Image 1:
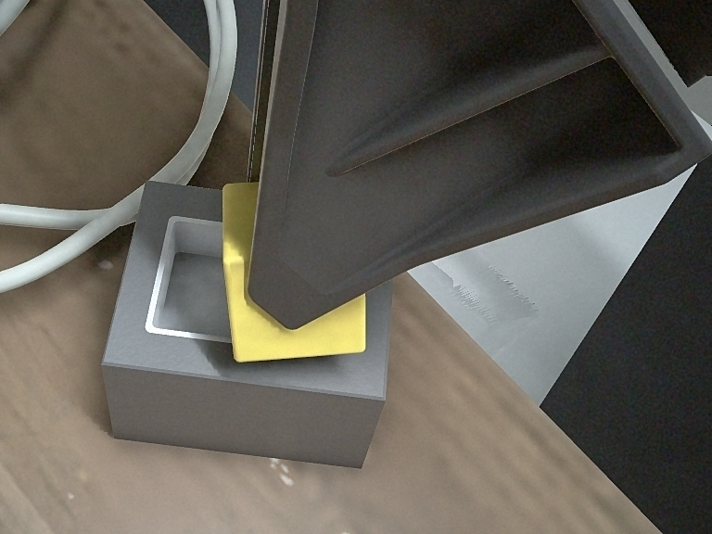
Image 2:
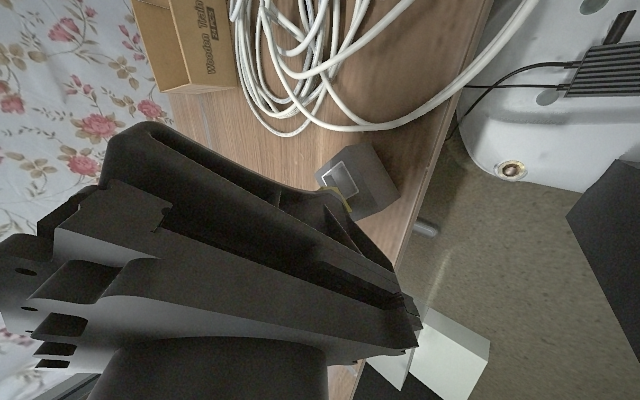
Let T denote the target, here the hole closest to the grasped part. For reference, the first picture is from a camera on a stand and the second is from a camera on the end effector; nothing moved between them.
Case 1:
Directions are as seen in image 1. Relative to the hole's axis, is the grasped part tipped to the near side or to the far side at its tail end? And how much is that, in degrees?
19.0° to the far side

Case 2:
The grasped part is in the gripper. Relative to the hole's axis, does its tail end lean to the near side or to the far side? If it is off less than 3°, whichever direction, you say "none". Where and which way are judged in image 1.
far side

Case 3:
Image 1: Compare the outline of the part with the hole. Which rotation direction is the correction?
Clockwise

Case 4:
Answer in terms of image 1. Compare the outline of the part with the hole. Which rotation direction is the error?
Counterclockwise

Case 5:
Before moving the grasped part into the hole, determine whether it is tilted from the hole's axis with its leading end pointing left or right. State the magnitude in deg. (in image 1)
8.1° right

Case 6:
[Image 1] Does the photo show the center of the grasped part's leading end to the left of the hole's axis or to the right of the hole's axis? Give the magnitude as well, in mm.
15 mm right

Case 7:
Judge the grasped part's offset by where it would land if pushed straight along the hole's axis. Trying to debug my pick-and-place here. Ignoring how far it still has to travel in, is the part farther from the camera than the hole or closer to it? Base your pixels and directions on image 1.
Closer

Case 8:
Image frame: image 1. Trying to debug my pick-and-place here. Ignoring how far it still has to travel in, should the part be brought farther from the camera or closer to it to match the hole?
Farther

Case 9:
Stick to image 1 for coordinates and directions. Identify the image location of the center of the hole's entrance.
(227, 280)

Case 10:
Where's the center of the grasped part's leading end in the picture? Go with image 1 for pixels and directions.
(296, 317)

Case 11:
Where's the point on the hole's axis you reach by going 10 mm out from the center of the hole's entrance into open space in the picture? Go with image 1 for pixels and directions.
(228, 254)

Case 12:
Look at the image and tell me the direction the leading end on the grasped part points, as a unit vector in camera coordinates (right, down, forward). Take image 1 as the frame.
[0.01, 0.79, 0.62]

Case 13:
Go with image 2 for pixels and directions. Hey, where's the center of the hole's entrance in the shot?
(339, 183)

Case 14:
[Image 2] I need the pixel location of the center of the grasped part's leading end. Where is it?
(334, 206)

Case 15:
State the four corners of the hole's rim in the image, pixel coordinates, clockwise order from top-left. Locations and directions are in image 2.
(322, 177), (341, 162), (357, 191), (336, 203)

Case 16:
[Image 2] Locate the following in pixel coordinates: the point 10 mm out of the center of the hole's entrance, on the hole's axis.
(331, 186)

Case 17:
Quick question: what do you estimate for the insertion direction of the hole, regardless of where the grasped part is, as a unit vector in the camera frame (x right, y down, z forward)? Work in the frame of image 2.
[0.68, -0.30, 0.67]

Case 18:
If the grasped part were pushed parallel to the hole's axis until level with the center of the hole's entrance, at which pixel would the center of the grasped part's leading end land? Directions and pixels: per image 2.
(339, 204)

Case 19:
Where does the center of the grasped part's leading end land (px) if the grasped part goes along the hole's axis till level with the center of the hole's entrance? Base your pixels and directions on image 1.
(293, 335)

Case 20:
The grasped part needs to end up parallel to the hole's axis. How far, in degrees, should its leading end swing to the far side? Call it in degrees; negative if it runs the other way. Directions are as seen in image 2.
-17.7
